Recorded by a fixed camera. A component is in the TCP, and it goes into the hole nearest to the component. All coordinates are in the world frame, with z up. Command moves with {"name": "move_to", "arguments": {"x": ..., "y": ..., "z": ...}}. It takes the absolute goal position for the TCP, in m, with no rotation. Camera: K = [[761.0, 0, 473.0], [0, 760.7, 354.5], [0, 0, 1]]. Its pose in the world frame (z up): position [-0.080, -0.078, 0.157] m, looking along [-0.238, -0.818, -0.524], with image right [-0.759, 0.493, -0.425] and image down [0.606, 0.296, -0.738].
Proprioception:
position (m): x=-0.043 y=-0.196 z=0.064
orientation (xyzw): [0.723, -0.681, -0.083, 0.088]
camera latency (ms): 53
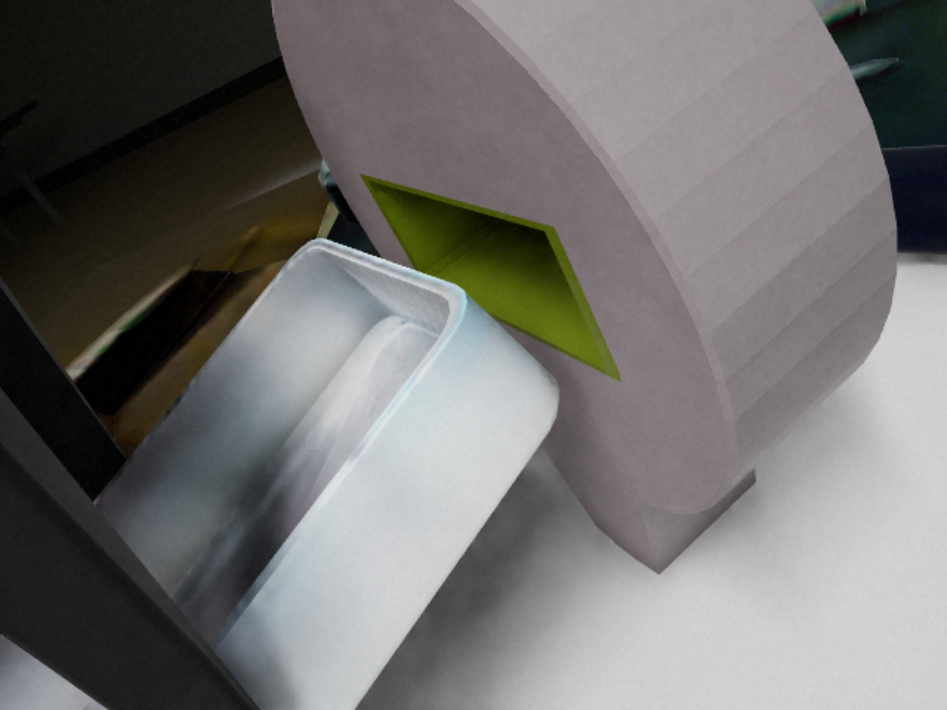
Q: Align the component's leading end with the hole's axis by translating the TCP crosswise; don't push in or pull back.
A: {"name": "move_to", "arguments": {"x": -0.043, "y": -0.198, "z": 0.064}}
